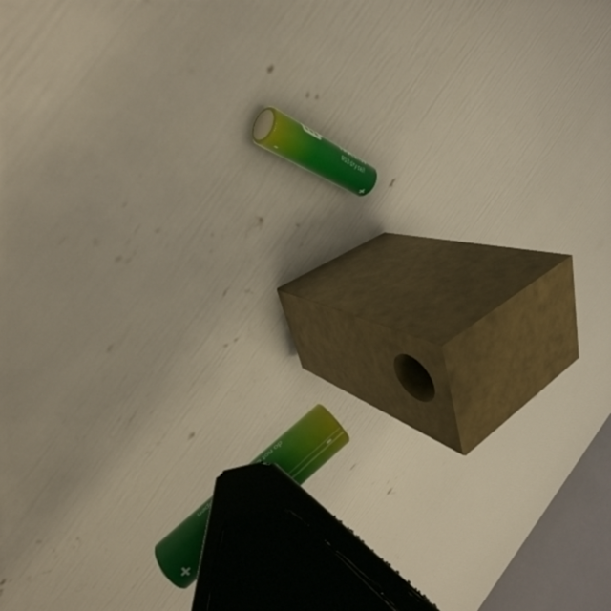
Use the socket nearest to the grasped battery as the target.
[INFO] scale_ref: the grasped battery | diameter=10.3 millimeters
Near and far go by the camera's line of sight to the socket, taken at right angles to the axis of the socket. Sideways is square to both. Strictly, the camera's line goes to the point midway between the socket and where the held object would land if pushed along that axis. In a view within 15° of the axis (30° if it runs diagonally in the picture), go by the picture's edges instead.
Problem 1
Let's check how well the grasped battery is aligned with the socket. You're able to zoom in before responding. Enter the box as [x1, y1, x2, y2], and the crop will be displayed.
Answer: [260, 260, 510, 510]
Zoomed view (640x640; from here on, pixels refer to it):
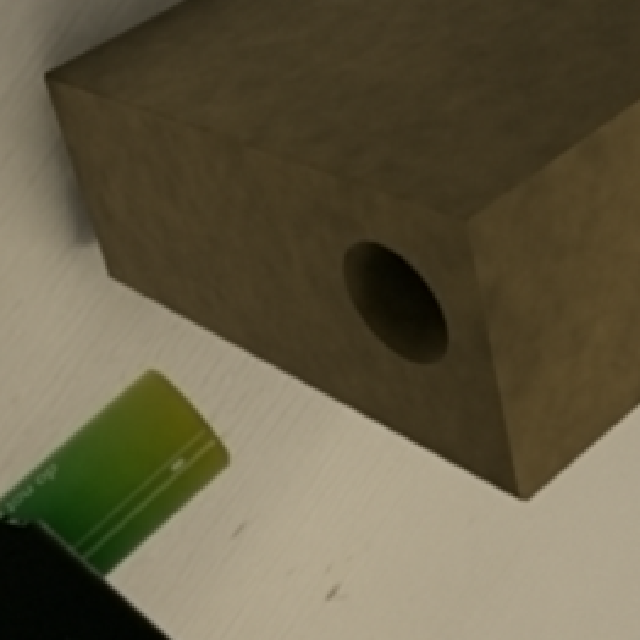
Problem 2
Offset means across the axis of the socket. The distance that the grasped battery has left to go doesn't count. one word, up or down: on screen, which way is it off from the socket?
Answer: up
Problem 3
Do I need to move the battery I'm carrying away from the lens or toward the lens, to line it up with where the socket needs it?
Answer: I need to move it away from the lens.
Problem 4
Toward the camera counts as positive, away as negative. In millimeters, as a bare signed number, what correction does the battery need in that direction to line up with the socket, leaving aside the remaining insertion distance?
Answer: -5.8
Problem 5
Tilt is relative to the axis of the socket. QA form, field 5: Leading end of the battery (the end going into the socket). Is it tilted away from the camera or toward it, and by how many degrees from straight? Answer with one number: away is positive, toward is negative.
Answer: -17°
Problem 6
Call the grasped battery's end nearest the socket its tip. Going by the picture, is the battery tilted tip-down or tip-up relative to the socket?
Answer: tip-up
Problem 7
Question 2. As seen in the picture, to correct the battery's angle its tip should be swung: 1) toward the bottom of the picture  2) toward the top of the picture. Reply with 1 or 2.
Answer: 1
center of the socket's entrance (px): (393, 303)
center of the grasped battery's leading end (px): (194, 410)
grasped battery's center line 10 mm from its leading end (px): (101, 493)
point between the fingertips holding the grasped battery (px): (94, 543)
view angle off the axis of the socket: 59 deg
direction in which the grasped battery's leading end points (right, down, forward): [0.76, -0.63, 0.18]
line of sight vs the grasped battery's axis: 85 deg
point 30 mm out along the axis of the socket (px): (145, 481)
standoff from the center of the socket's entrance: 25.1 mm
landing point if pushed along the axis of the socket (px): (405, 262)
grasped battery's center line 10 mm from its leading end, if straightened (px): (97, 478)
